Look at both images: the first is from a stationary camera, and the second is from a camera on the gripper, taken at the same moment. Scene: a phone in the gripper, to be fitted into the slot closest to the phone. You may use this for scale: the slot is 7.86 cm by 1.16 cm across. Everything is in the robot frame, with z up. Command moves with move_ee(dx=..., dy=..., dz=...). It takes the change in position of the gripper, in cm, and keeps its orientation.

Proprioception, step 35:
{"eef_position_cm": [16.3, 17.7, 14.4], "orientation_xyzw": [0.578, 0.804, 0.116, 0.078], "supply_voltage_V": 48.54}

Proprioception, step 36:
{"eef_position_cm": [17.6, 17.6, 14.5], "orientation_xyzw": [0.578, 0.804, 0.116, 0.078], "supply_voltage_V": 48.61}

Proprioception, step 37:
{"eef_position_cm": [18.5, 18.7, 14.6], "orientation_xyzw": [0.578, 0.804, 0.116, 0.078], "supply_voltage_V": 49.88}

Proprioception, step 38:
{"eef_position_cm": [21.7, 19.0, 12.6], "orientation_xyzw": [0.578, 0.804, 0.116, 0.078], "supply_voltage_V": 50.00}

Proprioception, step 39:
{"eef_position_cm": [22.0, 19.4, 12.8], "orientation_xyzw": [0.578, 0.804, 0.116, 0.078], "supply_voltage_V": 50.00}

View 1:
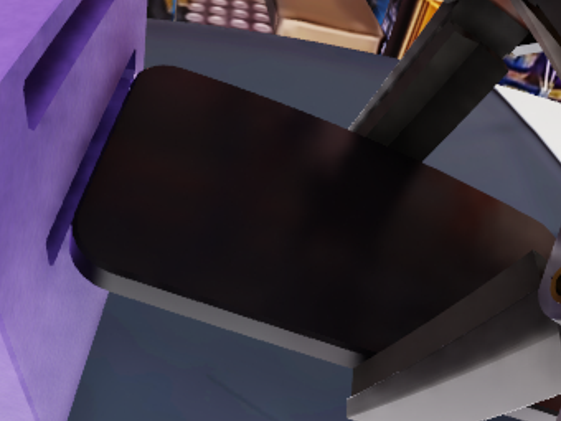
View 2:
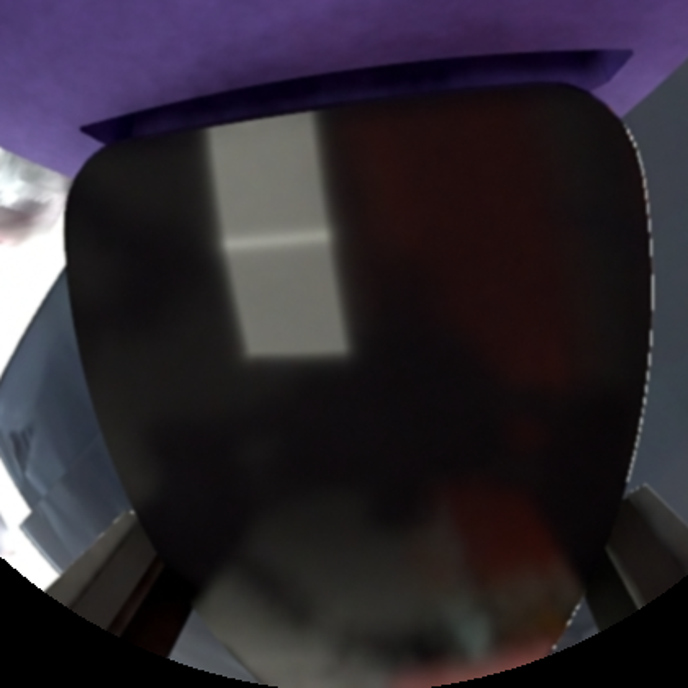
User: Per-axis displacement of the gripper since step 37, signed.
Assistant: [3.5, 0.7, -1.8]
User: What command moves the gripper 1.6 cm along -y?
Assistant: move_ee(dx=0.0, dy=-1.6, dz=0.0)
